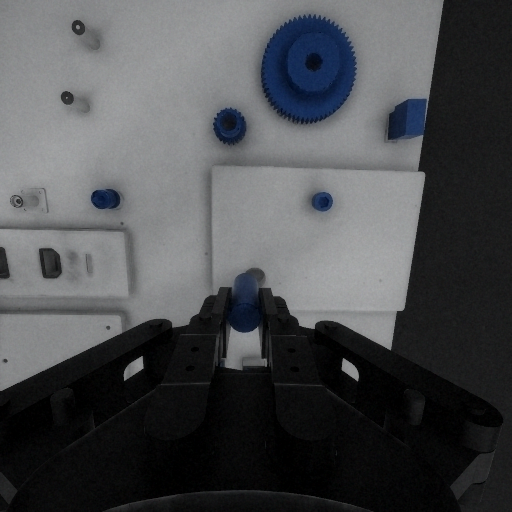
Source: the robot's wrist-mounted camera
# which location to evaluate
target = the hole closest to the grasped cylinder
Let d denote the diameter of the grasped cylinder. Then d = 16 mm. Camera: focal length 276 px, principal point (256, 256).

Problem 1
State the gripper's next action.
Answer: Shift the grasped cylinder 7 mm right and 4 mm farther from the camera. Then guide it straight in.
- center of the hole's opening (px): (254, 278)
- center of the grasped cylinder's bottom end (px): (245, 284)
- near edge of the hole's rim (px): (253, 267)
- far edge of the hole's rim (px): (255, 289)
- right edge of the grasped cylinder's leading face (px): (257, 283)
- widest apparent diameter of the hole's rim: 22 px
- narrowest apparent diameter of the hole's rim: 21 px
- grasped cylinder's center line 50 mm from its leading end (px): (244, 318)
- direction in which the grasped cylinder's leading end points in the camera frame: [-0.03, -0.24, 0.97]
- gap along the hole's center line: 22 mm
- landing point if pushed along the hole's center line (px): (245, 274)
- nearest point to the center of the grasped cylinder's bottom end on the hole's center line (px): (255, 288)
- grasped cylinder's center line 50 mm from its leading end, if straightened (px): (245, 316)
